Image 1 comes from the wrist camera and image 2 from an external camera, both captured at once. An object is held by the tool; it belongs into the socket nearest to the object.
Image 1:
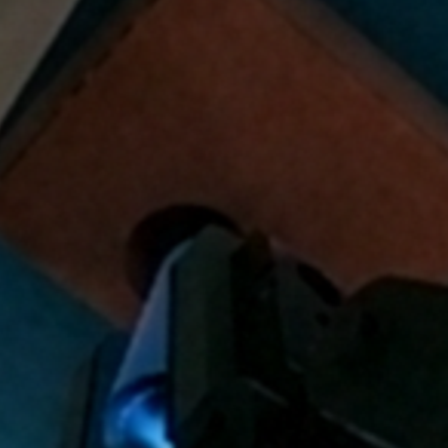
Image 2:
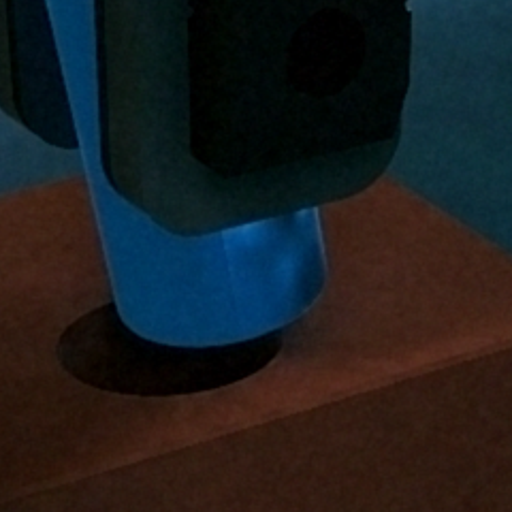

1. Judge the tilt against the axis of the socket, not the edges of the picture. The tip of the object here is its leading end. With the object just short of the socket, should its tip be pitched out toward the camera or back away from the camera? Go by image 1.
Out toward the camera

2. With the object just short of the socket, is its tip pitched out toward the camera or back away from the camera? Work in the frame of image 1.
Back away from the camera

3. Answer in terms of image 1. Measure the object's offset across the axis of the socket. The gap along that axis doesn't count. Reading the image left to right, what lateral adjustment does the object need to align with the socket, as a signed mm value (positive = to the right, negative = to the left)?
-5 mm

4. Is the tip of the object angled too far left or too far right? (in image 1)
Too far right

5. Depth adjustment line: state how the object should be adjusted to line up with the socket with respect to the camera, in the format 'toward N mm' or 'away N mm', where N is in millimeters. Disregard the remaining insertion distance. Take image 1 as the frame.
toward 3 mm

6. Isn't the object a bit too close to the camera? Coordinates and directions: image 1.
No

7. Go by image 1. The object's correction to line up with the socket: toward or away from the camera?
Toward
